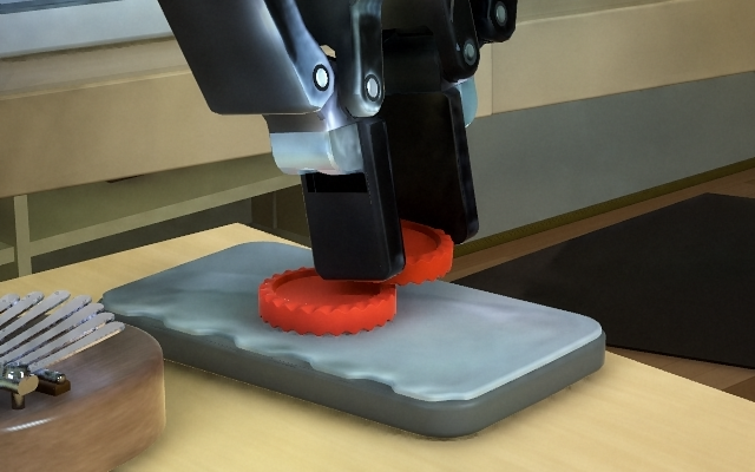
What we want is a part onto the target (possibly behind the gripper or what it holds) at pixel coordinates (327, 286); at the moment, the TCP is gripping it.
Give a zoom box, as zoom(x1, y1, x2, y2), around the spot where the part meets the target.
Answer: zoom(130, 30, 570, 470)
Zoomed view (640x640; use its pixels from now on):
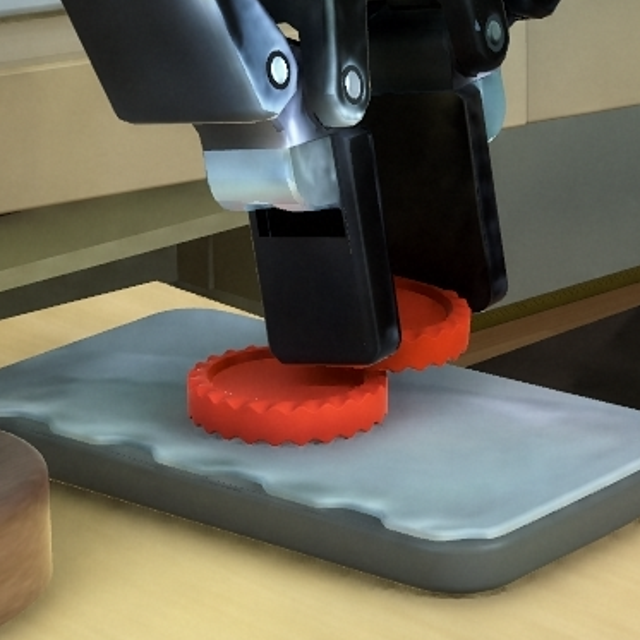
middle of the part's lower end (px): [370, 338]
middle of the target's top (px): [287, 373]
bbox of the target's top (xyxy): [187, 341, 386, 406]
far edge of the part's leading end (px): [368, 305]
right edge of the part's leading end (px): [468, 344]
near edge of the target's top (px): [286, 406]
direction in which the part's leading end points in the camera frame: [-0.07, 0.94, 0.33]
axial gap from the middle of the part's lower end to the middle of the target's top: 2 mm
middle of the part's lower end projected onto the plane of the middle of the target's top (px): [370, 351]

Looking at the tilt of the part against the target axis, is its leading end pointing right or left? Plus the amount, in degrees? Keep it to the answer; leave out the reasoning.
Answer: 3.9° left

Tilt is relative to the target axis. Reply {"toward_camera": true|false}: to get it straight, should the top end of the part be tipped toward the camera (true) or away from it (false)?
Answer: {"toward_camera": false}

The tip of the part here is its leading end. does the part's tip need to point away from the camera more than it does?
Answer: no

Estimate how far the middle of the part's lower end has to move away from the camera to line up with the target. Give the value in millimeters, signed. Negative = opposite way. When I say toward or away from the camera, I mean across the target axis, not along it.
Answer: -10

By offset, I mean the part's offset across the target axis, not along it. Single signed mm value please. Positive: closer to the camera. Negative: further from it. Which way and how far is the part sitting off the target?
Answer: -10
